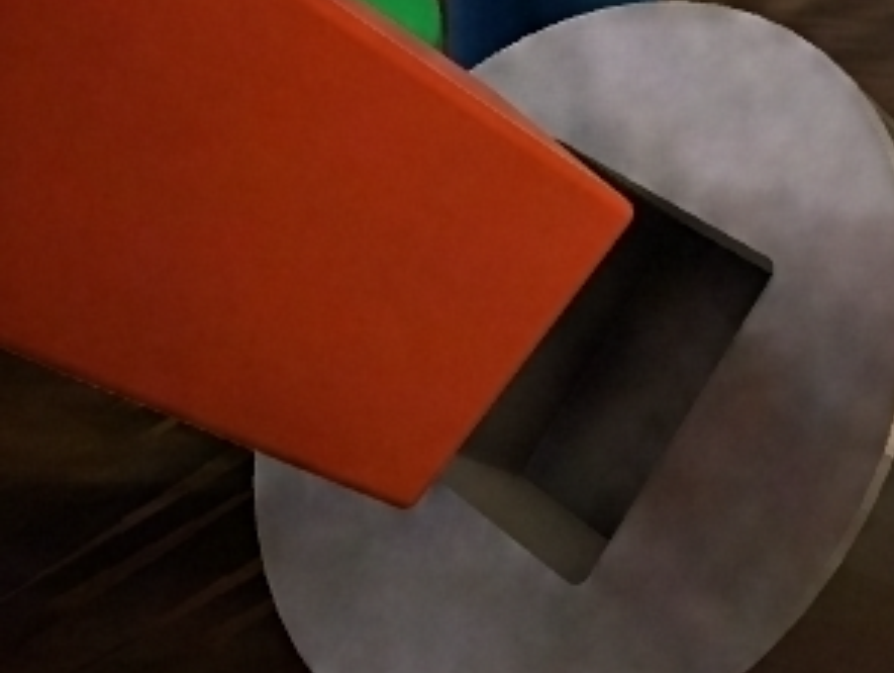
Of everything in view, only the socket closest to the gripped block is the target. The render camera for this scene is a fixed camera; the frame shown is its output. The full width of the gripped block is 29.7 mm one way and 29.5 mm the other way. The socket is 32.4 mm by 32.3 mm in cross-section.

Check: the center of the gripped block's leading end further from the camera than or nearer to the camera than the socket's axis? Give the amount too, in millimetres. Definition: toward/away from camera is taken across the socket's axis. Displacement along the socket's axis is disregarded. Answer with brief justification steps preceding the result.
Leading end at [458, 285], socket at [562, 344]
Gap along the axis ≈ 13.2 mm
Pushed straight in, it lands at [550, 330]
Its miss has a component of 17.1 px further from the camera
Scale that way ≈ 8.29 px/mm
Offset = 17.1 / 8.29 = 2.1 mm
Answer: 2.1 mm further
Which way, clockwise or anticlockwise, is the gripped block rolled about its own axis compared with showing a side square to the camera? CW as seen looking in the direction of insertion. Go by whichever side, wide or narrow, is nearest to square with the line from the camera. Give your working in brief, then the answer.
Across its leading end, its midline runs from [348, 427] to [565, 147]
Square to the camera, that would run from [361, 440] to [551, 139]
So it's rolled about 10° clockwise
Answer: Clockwise
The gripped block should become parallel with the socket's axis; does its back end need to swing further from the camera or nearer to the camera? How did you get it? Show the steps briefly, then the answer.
If it were straight, the gripped block would be seen about 45° from end-on
It's seen about 57° from end-on
Its back end leans 57 - 45 = 12° further from the camera, so its leading end points nearer to the camera
Answer: Nearer
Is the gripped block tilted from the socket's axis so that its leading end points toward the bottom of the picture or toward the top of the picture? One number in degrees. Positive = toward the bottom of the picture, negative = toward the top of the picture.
2
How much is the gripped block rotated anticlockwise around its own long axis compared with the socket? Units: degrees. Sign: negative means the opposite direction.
-6
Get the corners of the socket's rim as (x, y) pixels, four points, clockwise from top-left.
[548, 133], [780, 264], [579, 591], [360, 418]
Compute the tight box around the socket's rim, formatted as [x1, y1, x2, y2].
[360, 133, 780, 591]
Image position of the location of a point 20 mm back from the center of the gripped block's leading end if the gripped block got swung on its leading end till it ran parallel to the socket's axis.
[285, 200]
